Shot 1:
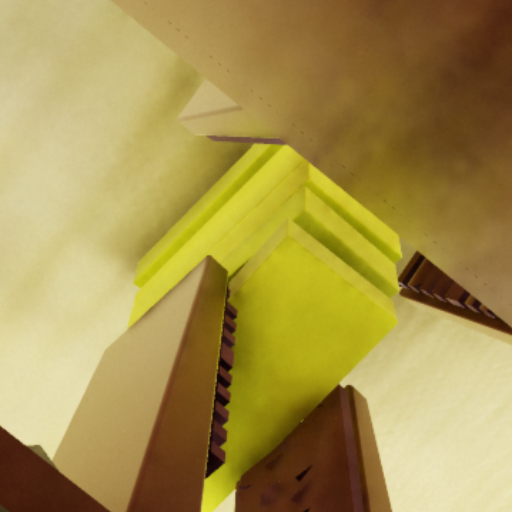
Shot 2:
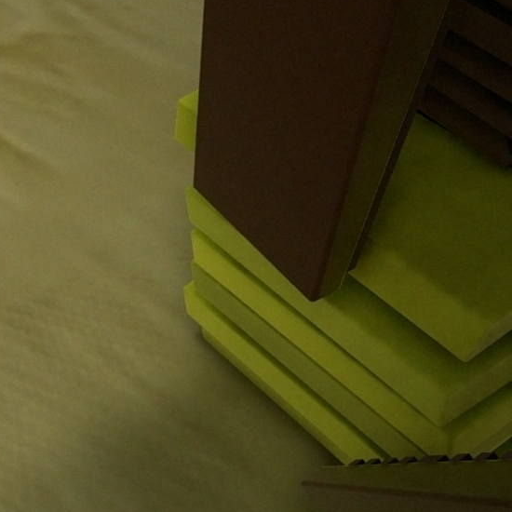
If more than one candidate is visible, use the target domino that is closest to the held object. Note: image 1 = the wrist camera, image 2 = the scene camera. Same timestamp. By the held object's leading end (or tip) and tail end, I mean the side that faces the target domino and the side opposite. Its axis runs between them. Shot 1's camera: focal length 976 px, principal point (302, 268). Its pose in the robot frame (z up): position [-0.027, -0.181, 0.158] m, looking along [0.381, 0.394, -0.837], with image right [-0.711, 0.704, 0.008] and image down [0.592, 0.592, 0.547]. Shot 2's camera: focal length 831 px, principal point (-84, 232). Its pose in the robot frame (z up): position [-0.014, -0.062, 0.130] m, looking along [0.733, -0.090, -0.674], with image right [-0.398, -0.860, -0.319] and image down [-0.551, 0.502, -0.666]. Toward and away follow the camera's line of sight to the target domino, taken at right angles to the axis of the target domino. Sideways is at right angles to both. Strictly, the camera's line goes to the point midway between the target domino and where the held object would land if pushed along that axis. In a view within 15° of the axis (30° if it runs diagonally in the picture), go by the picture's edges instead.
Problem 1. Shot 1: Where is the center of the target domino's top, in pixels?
(247, 340)
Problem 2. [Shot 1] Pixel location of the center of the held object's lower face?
(240, 367)
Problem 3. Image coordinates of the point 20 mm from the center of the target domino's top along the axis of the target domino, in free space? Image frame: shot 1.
(242, 429)
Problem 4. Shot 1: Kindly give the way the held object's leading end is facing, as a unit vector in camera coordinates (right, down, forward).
[-0.02, -0.39, 0.92]
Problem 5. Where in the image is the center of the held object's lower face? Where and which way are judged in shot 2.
(358, 198)
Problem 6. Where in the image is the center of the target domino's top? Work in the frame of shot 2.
(357, 236)
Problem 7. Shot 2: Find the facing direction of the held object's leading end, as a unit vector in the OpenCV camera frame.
[0.16, 0.64, 0.75]
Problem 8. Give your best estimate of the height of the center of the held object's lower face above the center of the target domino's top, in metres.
0.006
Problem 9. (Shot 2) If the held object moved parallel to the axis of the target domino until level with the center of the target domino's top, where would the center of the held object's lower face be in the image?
(356, 232)
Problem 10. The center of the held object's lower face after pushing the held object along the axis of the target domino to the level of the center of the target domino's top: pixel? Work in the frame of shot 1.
(242, 341)
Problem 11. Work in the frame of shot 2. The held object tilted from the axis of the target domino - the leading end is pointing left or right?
Left
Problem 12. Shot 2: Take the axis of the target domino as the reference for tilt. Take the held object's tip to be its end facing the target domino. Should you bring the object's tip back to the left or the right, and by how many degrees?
The right, 10°
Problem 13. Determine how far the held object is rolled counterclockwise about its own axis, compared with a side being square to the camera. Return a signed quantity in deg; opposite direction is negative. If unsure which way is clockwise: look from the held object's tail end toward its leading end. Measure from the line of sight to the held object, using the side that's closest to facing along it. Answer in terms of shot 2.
-29
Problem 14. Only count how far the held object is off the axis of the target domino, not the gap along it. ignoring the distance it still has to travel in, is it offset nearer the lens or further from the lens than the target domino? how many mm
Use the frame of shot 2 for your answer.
further from the lens, 1 mm
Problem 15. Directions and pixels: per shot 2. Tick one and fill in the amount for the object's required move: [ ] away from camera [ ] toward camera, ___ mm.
Toward camera, 1 mm
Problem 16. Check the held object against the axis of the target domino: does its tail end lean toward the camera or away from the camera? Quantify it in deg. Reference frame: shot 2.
1° toward
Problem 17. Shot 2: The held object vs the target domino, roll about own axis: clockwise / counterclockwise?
Counterclockwise
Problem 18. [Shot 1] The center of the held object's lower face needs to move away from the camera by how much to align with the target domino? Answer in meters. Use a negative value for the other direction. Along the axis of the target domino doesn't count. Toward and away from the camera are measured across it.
0.000
